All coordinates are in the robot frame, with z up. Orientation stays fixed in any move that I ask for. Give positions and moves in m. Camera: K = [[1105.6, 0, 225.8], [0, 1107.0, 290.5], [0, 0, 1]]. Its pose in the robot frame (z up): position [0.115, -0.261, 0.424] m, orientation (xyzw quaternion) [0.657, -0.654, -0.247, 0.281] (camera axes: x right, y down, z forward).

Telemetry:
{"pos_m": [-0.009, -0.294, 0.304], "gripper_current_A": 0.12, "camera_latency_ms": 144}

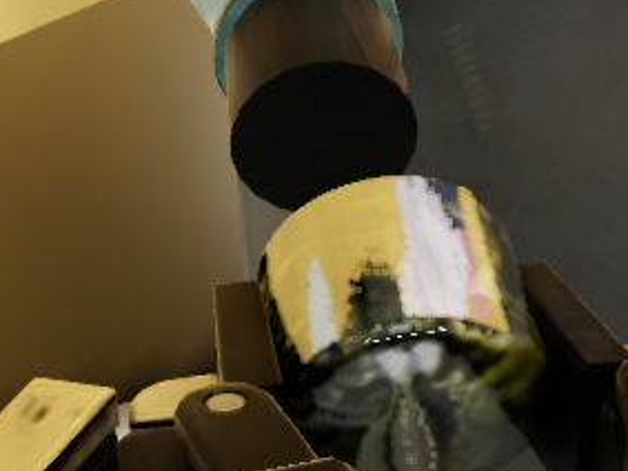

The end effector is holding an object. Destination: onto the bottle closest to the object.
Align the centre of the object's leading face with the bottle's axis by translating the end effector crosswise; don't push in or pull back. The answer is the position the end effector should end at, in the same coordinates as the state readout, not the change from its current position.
[-0.011, -0.289, 0.304]
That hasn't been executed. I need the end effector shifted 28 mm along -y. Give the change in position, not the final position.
[0.000, -0.028, 0.000]
